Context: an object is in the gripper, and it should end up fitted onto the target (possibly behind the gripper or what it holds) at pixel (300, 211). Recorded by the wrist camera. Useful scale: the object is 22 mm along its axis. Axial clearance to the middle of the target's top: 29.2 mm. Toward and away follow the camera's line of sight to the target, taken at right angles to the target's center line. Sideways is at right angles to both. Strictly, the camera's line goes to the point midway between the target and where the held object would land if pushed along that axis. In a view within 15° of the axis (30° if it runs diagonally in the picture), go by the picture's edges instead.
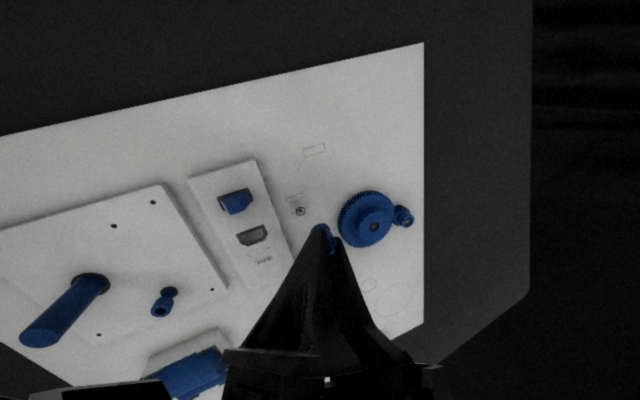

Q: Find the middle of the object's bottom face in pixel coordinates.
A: (319, 230)
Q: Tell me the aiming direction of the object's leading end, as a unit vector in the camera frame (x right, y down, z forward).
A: [-0.38, -0.50, 0.77]
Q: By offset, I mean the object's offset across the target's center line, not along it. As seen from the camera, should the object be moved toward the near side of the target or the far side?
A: near
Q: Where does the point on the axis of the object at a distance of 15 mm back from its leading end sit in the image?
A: (327, 244)
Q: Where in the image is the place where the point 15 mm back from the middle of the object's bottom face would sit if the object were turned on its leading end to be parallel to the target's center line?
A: (326, 242)
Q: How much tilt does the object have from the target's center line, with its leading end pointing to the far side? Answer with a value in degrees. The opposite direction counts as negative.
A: -11
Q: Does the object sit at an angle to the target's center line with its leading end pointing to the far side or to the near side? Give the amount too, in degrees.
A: 11° to the near side
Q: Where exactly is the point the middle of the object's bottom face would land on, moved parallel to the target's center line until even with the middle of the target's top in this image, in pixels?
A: (309, 214)
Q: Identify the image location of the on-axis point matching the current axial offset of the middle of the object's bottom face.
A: (309, 228)
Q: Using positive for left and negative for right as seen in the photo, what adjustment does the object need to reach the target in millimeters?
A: +5.1 mm
